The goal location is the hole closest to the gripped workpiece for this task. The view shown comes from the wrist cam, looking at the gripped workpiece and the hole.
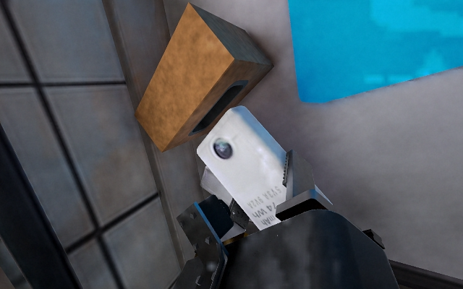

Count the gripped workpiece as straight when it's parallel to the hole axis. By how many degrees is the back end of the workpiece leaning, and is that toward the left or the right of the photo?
3°, toward the right.
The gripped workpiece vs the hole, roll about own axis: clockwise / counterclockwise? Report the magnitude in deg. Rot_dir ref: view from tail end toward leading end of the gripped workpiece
Counterclockwise, 1°
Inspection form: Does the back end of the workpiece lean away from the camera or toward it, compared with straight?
The back end leans 2° toward the camera.
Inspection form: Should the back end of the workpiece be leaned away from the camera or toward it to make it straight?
The back end should be leaned 2° away from the camera.
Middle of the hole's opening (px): (216, 110)
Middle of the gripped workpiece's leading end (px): (216, 127)
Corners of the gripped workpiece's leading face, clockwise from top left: (228, 107), (240, 104), (207, 142), (194, 149)
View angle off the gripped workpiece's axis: 76°
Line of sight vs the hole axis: 74°
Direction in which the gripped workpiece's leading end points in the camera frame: [-0.65, -0.76, 0.11]
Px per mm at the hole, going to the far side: 0.3
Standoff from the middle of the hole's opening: 13.9 mm
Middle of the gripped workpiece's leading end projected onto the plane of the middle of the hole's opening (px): (208, 117)
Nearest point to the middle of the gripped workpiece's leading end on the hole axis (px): (224, 121)
